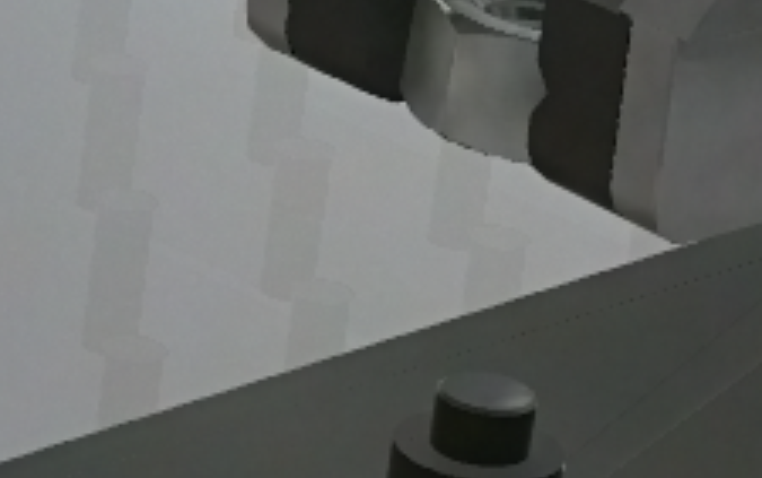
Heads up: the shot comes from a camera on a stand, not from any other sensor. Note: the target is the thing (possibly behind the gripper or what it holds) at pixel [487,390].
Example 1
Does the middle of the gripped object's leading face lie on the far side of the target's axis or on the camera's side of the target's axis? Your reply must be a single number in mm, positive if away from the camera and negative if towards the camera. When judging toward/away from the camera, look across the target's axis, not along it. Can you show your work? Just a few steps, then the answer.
Bottom at (525, 129), target at (487, 390)
Gap along the axis ≈ 23.4 mm
Pushed straight on, it lands at (485, 394)
Its miss has a component of 4.3 px towards the camera
Scale that way ≈ 4.76 px/mm
Offset = 4.3 / 4.76 = 0.9 mm
Answer: -0.9
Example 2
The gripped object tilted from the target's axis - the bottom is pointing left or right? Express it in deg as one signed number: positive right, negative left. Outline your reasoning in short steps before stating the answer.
Bottom at (525, 129)
10 mm back along its center line: (548, 11)
If it were straight, that would be at (542, 13)
The difference has a component of 5.0 px right
At about 12.5 px/mm, that's 5.0 / 12.5 = 0.4 mm
Its upper end leans asin(0.4 / 10) = 2° that way, so its bottom points left
Answer: -2
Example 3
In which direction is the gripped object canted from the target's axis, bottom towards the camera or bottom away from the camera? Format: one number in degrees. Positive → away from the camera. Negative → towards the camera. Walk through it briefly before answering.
If it were straight, the gripped object would be seen about 69° from end-on
It's seen about 73° from end-on
Its upper end leans 73 - 69 = 4° away from the camera, so its bottom points towards the camera
Answer: -4
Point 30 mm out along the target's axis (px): (538, 49)
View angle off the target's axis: 67°
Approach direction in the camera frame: [-0.14, 0.91, 0.39]
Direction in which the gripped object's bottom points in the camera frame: [-0.18, 0.92, 0.34]
